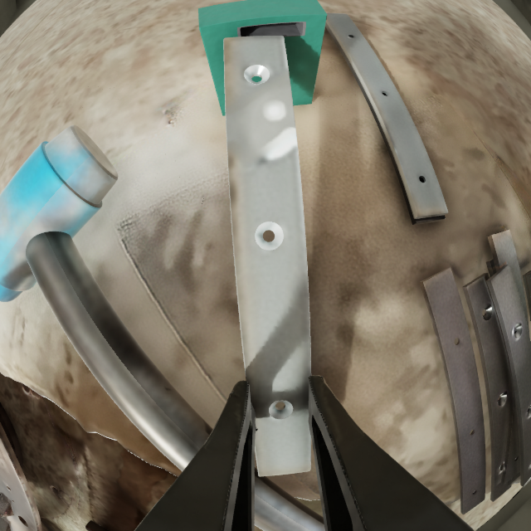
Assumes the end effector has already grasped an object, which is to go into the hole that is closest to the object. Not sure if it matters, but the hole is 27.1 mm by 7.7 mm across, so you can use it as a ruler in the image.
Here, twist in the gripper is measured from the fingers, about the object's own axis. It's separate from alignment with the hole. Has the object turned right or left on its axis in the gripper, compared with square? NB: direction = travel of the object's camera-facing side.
right

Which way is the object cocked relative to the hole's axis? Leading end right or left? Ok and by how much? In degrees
right, 8 degrees

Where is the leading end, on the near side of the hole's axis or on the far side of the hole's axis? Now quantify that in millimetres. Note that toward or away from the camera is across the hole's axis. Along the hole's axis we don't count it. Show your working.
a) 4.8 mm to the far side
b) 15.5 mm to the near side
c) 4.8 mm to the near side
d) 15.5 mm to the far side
Leading end at (253, 38), hole at (272, 30)
Gap along the axis ≈ 9.6 mm
Pushed straight in, it lands at (250, 27)
Its miss has a component of 8.5 px to the near side
Scale that way ≈ 1.76 px/mm
Offset = 8.5 / 1.76 = 4.8 mm
Answer: c

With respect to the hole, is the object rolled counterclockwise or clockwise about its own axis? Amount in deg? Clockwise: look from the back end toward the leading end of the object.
clockwise, 3 degrees

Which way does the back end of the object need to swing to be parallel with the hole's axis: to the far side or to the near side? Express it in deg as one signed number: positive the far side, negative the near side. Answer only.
-12

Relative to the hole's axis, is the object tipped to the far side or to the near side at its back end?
far side
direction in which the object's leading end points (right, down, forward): [-0.07, -0.99, -0.09]
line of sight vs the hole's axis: 34 degrees
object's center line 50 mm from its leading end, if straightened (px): (277, 128)
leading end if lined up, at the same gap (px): (276, 41)
